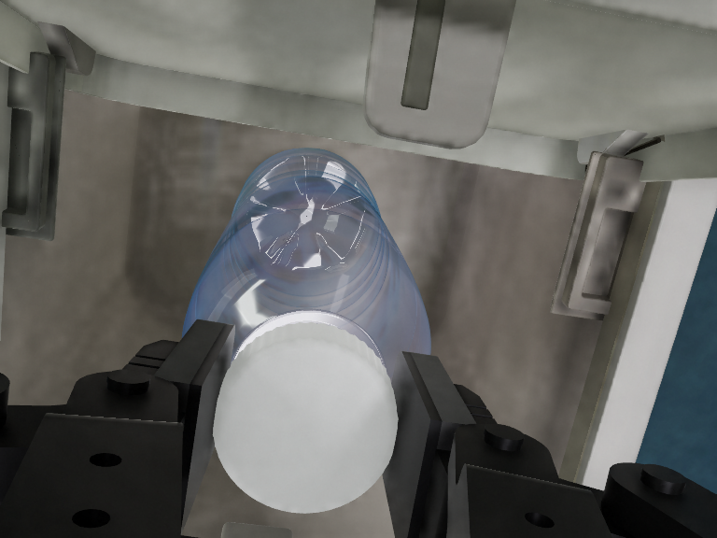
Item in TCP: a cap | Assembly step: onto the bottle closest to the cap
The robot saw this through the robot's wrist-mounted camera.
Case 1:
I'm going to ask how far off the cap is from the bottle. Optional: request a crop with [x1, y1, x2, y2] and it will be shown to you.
[130, 198, 470, 538]
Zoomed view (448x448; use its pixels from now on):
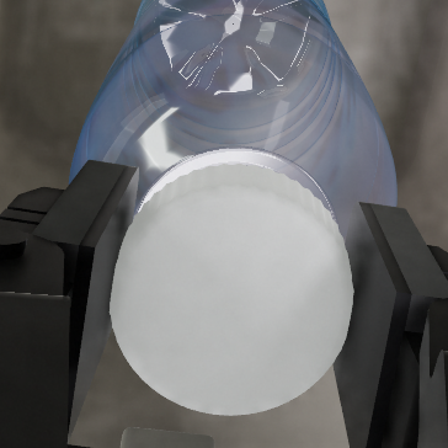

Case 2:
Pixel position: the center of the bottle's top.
(235, 248)

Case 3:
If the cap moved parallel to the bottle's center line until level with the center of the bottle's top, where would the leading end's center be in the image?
(233, 248)

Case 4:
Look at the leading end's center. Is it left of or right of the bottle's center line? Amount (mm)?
left, 0.2 mm

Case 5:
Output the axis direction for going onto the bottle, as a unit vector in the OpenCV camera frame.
[-0.07, -0.29, 0.96]

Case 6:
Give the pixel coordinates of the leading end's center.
(233, 274)

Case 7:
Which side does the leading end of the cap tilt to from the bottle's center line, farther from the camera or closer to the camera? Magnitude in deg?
farther, 6 deg

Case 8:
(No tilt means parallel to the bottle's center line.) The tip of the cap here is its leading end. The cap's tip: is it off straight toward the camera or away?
Away, by 6°.

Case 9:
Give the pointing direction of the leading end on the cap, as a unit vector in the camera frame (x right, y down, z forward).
[-0.05, -0.18, 0.98]

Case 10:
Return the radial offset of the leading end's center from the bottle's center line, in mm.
0.2 mm
